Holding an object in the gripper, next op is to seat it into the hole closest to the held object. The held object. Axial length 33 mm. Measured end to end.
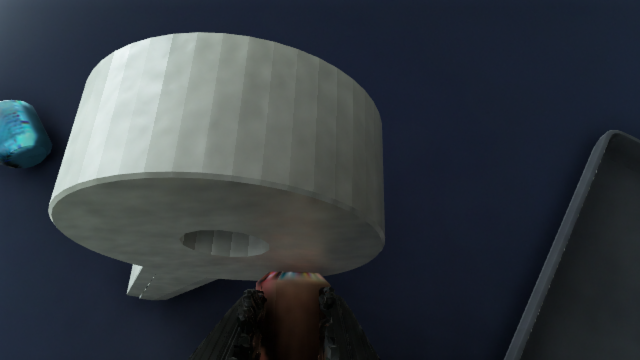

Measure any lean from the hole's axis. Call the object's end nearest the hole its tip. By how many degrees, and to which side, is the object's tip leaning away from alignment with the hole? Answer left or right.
2 degrees, left
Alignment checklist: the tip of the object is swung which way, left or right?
left
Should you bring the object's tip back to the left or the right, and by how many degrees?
The right, 2°
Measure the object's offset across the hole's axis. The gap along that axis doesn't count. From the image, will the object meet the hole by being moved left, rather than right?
Yes
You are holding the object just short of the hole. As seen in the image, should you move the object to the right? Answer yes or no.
No
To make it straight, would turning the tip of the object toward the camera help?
No
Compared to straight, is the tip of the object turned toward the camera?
Yes
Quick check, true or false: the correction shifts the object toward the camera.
True
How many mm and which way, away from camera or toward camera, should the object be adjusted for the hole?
10.4 mm toward the camera.
